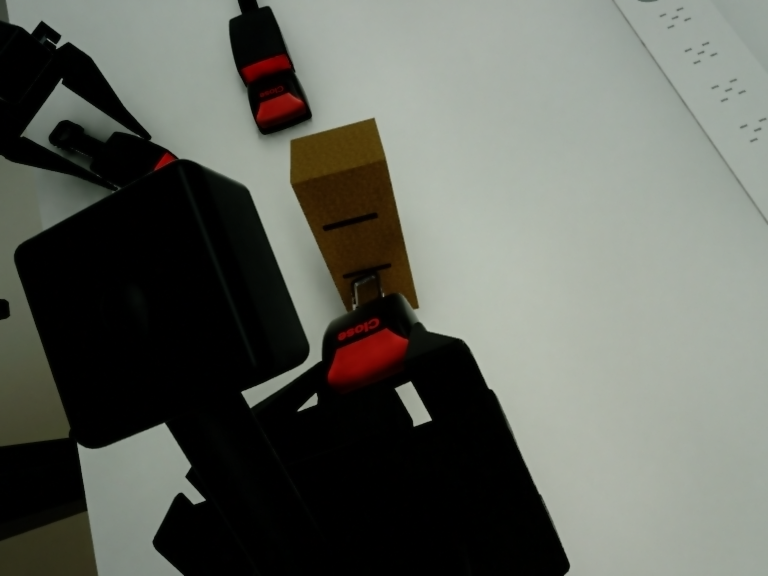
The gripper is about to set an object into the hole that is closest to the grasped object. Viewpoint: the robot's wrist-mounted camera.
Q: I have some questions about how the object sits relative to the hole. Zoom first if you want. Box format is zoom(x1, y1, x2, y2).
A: zoom(220, 240, 430, 450)
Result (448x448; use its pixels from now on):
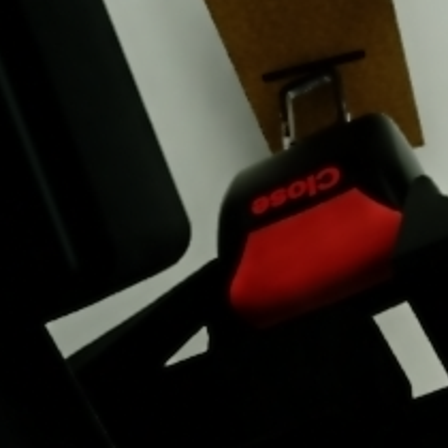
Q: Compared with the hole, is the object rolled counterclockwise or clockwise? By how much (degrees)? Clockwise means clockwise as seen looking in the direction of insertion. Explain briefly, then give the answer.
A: Across its leading end, its midline runs from (282, 89) to (335, 65)
Matched to the hole, that would run from (280, 85) to (337, 70)
So it's rolled about 12° counterclockwise
So: Counterclockwise, 12°
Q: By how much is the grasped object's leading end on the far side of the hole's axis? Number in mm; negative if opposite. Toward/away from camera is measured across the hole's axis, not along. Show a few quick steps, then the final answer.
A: Leading end at (308, 77), hole at (313, 66)
Gap along the axis ≈ 2.6 mm
Pushed straight in, it lands at (307, 71)
Its miss has a component of 4.2 px away from the camera
Scale that way ≈ 2.31 px/mm
Offset = 4.2 / 2.31 = 1.8 mm
So: +1.8
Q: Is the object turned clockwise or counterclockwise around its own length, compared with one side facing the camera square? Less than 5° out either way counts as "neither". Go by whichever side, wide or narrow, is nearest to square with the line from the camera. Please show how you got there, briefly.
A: Across its leading end, its midline runs from (282, 89) to (335, 65)
Square to the camera, that would run from (279, 81) to (337, 73)
So it's rolled about 20° counterclockwise
So: Counterclockwise
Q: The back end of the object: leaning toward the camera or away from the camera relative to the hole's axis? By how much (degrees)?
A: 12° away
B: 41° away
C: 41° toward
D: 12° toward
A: D
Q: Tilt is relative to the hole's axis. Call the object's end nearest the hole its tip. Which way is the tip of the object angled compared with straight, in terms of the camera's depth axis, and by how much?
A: Away from the camera, 12°
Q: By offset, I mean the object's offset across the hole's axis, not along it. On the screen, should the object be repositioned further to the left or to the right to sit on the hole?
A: It should be repositioned further to the right.
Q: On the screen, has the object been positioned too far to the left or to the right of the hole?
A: It has been positioned too far to the left.
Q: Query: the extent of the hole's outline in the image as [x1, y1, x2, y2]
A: [261, 50, 365, 83]
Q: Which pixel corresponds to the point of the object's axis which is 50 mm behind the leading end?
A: (324, 187)
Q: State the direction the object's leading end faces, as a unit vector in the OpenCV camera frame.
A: [-0.12, -0.58, 0.80]
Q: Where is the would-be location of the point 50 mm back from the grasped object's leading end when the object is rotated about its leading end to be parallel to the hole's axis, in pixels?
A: (330, 213)
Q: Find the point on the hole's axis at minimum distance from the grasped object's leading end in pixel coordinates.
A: (314, 72)
